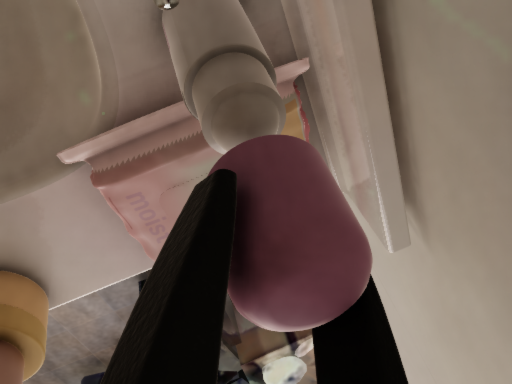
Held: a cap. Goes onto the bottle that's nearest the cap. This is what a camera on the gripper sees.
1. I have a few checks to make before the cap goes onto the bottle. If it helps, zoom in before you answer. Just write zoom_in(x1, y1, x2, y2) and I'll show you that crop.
zoom_in(160, 90, 390, 320)
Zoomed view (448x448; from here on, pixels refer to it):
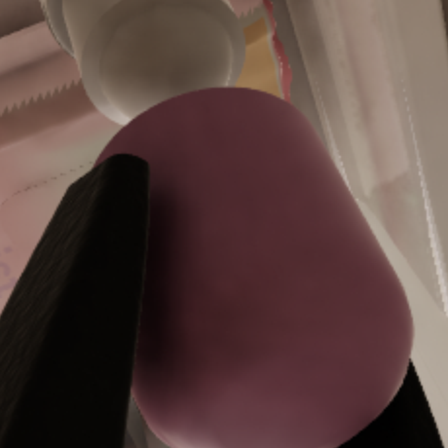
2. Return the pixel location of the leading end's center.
[206, 190]
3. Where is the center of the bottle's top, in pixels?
[178, 96]
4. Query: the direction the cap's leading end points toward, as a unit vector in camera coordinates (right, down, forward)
[-0.24, -0.62, 0.75]
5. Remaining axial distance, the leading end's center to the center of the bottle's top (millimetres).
28.7 mm
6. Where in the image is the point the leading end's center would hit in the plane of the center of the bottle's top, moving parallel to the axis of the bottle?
[164, 85]
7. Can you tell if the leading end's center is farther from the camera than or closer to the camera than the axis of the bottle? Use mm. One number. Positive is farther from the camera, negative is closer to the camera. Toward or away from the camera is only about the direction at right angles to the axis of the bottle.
-3.2
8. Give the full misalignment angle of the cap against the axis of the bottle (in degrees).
1°
